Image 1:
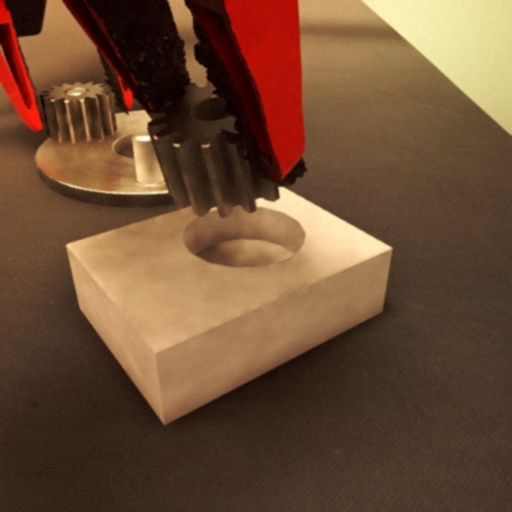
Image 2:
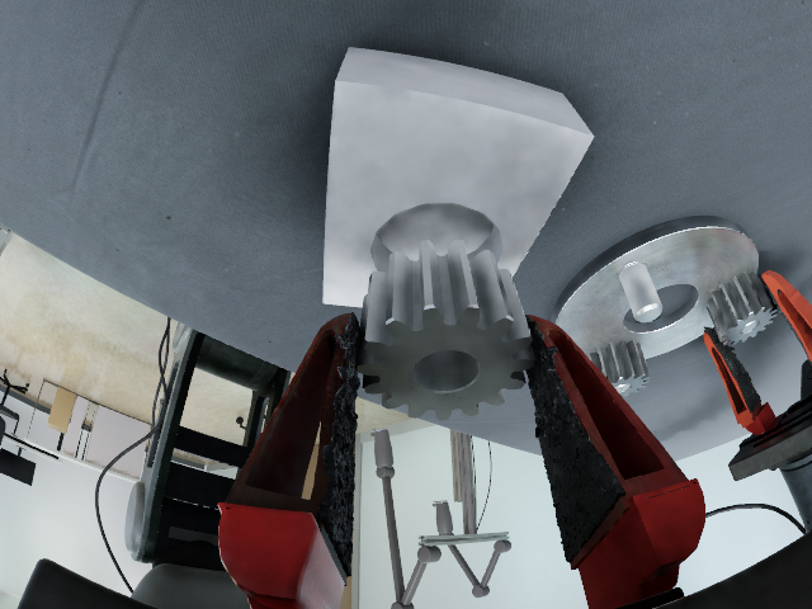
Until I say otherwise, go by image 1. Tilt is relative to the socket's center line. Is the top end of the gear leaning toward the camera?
Yes
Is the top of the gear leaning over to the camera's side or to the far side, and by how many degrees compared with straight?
To the camera's side, 10 degrees.
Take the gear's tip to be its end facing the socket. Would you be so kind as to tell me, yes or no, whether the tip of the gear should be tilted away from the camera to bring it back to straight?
No
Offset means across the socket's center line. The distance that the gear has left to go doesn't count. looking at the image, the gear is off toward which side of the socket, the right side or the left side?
the left side
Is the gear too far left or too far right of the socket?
left
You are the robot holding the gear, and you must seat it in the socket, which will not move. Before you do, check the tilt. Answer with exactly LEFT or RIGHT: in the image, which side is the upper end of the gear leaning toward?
LEFT
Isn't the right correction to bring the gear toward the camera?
No
